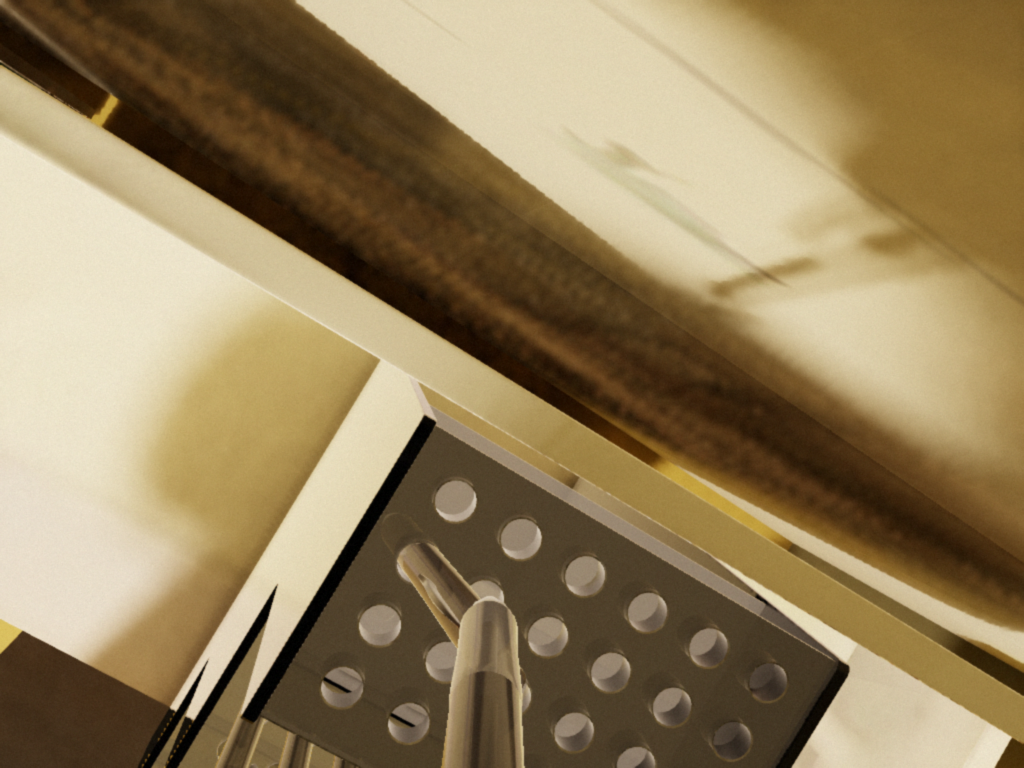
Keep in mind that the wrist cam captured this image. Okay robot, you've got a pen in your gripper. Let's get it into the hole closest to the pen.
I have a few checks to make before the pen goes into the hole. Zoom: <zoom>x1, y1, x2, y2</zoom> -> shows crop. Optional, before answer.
<zoom>350, 440, 600, 690</zoom>
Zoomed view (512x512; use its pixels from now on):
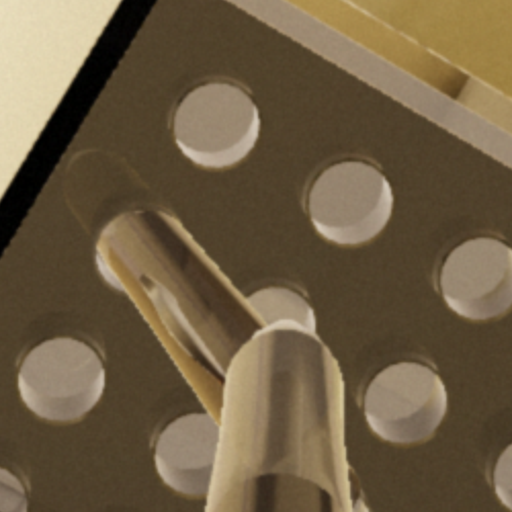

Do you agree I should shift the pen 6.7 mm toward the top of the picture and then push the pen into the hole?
Not yet. Tilt the pen's rear end 8 degrees to the right, pivoting on its leading end. Then make that move, and slide it straight in.

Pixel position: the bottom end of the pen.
[286, 335]

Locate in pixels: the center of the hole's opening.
[216, 125]

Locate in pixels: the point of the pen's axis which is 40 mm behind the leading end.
[280, 474]

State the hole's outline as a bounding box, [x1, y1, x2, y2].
[174, 83, 258, 166]

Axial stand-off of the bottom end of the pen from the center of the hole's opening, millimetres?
Unclear from nearly end-on: roughly 55 to 84 mm. A side view would help.
